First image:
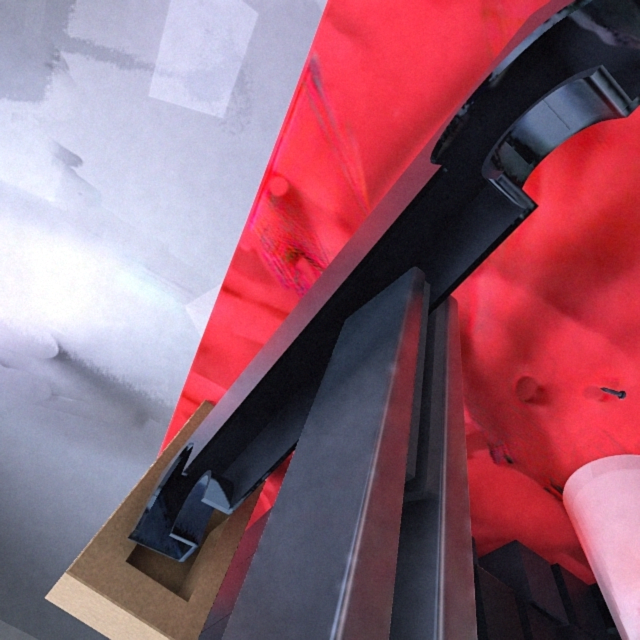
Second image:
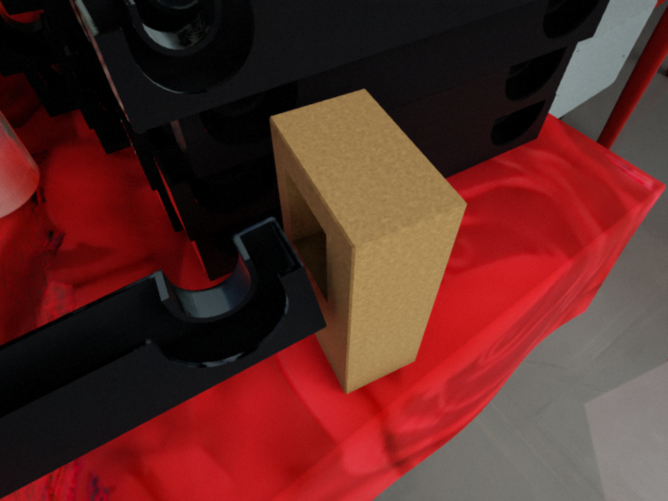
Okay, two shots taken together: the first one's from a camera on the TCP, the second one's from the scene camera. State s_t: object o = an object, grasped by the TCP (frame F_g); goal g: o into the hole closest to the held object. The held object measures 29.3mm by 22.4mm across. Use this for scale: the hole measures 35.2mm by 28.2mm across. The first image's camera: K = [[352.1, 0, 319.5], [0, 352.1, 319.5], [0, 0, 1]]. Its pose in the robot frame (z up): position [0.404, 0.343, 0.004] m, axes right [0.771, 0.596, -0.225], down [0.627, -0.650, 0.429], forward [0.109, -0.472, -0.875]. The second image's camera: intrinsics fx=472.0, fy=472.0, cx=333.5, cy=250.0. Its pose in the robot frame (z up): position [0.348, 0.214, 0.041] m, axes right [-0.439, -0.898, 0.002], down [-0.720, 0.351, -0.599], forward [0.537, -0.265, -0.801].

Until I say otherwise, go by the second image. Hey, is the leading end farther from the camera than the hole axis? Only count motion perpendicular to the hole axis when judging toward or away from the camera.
no
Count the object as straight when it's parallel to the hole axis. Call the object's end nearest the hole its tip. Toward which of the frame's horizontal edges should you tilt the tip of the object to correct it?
Toward the bottom edge
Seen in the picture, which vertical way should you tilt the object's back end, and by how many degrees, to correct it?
Up, 5°
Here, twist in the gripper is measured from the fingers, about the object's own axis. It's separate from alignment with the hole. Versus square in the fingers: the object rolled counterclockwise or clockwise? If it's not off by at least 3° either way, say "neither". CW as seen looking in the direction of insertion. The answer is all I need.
neither
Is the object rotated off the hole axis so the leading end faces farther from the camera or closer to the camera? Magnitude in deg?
closer, 6°
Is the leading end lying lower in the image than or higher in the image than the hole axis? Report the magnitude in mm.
lower, 9 mm
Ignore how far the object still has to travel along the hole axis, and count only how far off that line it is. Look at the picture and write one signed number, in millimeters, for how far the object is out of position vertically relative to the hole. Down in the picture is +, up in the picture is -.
+9 mm
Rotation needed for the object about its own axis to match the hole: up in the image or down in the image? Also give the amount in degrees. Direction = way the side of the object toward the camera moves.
down, 8°
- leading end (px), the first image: (171, 514)
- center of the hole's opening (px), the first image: (183, 536)
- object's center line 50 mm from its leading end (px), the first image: (236, 440)
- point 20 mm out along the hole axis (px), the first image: (204, 517)
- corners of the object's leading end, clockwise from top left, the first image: (161, 472), (206, 494), (182, 563), (126, 538)
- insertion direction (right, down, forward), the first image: [-0.60, 0.65, 0.47]
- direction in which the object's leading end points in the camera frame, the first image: [-0.61, 0.71, 0.35]
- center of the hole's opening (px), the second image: (307, 238)
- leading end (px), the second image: (301, 272)
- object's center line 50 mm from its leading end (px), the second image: (139, 353)
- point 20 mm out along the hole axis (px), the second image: (245, 261)
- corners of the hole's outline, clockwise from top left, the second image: (284, 167), (326, 234), (327, 303), (292, 241)
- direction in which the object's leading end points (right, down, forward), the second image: [0.88, -0.44, 0.16]
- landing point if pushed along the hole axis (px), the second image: (321, 264)
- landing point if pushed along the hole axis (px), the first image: (164, 520)
